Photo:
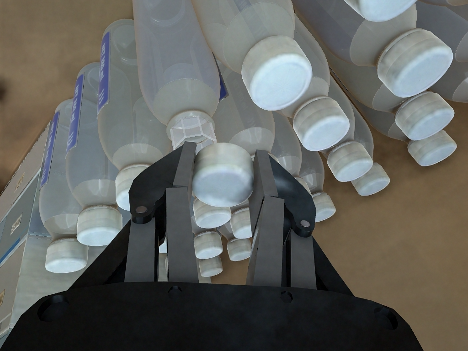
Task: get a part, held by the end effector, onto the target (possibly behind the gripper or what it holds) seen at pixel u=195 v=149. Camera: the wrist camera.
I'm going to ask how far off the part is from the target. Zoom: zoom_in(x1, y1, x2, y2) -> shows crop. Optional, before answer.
zoom_in(150, 90, 290, 230)
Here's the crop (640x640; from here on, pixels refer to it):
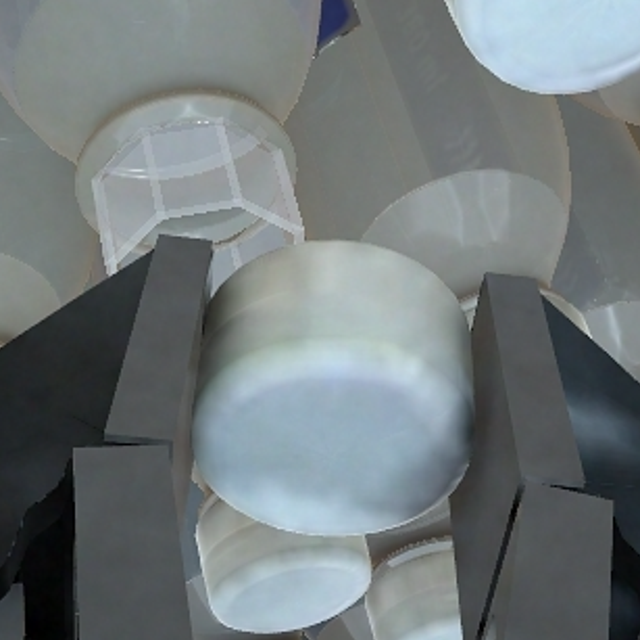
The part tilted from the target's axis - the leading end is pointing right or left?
right
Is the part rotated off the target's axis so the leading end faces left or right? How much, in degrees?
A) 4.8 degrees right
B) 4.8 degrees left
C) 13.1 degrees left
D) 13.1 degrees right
D
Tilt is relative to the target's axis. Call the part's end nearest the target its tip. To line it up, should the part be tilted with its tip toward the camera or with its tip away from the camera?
Tilt it 11.1° with its tip toward the camera.
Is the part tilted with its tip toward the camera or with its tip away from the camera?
It's tilted 11.1° with its tip away from the camera.
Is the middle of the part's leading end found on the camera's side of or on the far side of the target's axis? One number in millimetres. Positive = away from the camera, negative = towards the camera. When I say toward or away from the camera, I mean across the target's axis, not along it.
-2
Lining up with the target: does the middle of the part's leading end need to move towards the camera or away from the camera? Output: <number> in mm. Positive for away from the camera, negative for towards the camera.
2
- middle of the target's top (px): (209, 273)
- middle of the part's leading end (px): (335, 342)
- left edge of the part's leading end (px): (203, 354)
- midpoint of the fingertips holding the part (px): (336, 354)
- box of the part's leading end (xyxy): [200, 236, 470, 432]
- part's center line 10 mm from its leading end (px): (333, 403)
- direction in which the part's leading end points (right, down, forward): [0.00, -0.72, 0.69]
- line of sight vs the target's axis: 49.7 degrees
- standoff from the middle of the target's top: 17 mm
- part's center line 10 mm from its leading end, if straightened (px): (355, 410)
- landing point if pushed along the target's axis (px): (306, 239)
